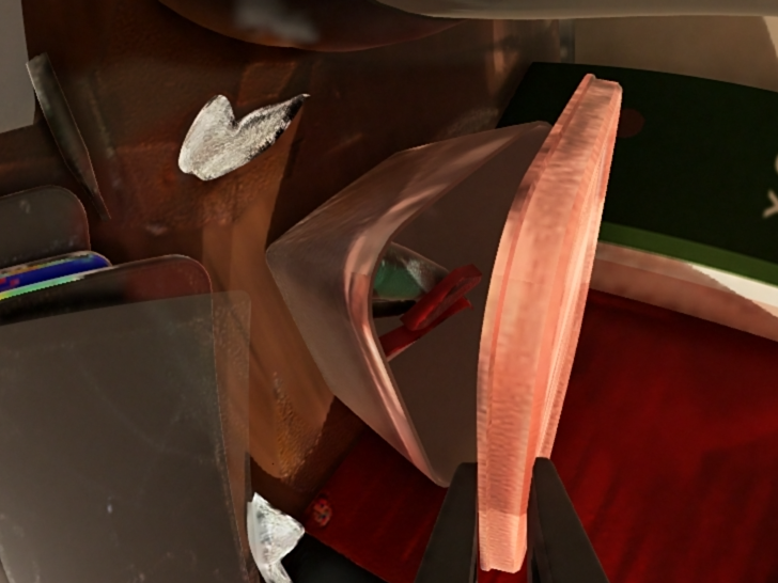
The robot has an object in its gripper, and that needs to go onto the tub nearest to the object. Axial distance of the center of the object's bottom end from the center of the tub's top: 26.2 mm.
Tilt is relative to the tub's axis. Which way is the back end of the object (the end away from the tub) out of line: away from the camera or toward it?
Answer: Away from the camera
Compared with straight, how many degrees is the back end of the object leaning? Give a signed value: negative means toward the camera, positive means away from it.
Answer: +17°
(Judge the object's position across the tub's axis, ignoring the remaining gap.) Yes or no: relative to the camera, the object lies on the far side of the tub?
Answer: No
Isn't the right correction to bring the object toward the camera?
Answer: No
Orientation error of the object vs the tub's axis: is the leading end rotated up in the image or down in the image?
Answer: Down
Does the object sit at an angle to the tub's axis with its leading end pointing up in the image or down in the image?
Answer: Down
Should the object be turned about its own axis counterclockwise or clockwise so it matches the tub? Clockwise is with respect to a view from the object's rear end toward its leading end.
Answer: Counterclockwise
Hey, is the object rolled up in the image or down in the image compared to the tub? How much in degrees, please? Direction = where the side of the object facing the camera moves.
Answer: 3° up
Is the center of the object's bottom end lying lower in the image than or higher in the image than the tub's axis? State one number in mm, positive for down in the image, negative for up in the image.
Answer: 0
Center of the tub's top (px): (499, 304)
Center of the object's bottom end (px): (539, 314)
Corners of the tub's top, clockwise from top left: (344, 270), (559, 104), (572, 322), (445, 509)
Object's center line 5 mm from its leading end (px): (559, 318)
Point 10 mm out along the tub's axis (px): (527, 311)
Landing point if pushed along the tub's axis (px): (453, 292)
